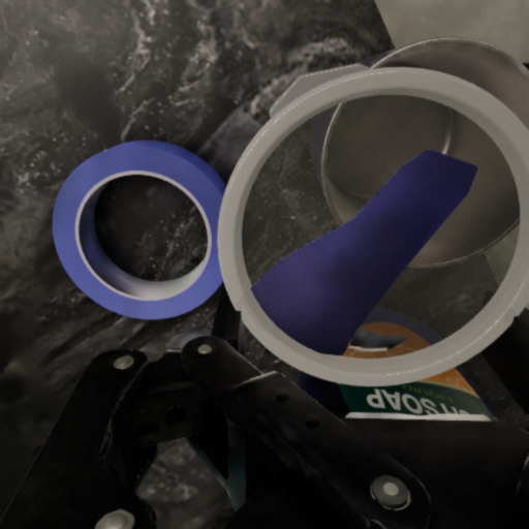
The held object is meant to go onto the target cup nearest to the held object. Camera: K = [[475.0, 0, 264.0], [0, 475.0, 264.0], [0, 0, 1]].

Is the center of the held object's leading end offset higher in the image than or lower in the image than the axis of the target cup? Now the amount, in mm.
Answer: lower, 15.0 mm
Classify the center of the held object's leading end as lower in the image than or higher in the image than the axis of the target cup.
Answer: lower
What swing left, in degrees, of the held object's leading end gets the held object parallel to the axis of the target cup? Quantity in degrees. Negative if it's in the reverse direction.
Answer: 0.0
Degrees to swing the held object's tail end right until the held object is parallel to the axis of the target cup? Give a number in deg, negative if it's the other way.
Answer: 0.0
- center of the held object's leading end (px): (371, 244)
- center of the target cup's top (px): (435, 162)
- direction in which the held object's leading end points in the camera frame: [0.03, -0.36, 0.93]
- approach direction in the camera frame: [0.03, -0.36, 0.93]
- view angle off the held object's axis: 21.5°
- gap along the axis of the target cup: 54.2 mm
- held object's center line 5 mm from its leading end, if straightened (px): (374, 250)
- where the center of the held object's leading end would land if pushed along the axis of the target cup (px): (346, 200)
